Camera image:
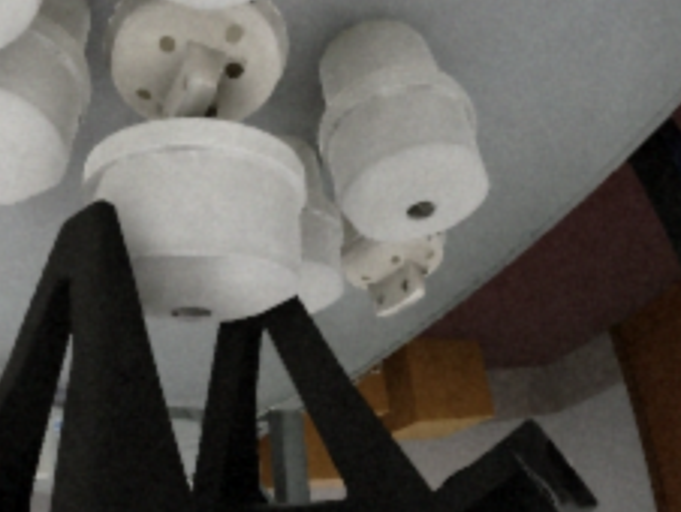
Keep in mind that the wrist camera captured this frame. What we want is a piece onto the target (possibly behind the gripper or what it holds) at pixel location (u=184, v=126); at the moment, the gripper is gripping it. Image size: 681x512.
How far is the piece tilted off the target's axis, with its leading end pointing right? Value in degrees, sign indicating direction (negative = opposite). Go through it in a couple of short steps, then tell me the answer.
Leading end at [194, 180]
30 mm back along its center line: [191, 307]
If it were straight, that would be at [194, 298]
The difference has a component of 2.3 px left
At about 4.93 px/mm, that's 2.3 / 4.93 = 0.5 mm
Its rear end leans asin(0.5 / 30) = 1° that way, so its leading end points right
=> 1

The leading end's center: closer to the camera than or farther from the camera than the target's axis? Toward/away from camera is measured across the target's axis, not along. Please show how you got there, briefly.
Leading end at [194, 180], target at [184, 126]
Gap along the axis ≈ 8.1 mm
Pushed straight on, it lands at [194, 154]
Its miss has a component of 27.6 px farther from the camera
Scale that way ≈ 2.92 px/mm
Offset = 27.6 / 2.92 = 9.5 mm
=> farther

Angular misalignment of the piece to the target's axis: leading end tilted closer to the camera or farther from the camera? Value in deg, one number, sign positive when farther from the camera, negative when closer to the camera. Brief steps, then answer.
Leading end at [194, 180]
30 mm back along its center line: [191, 307]
If it were straight, that would be at [194, 298]
The difference has a component of 10.8 px farther from the camera
At about 2.12 px/mm, that's 10.8 / 2.12 = 5.1 mm
Its rear end leans asin(5.1 / 30) = 10° that way, so its leading end points closer to the camera
=> -10

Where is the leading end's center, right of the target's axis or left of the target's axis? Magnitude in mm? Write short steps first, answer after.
Leading end at [194, 180], target at [184, 126]
Gap along the axis ≈ 8.1 mm
Pushed straight on, it lands at [194, 154]
Its miss has a component of 10.5 px right
Scale that way ≈ 4.29 px/mm
Offset = 10.5 / 4.29 = 2.4 mm
=> 2.4 mm right
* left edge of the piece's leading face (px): [85, 177]
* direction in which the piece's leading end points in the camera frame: [-0.02, -0.88, 0.48]
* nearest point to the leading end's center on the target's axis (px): [183, 153]
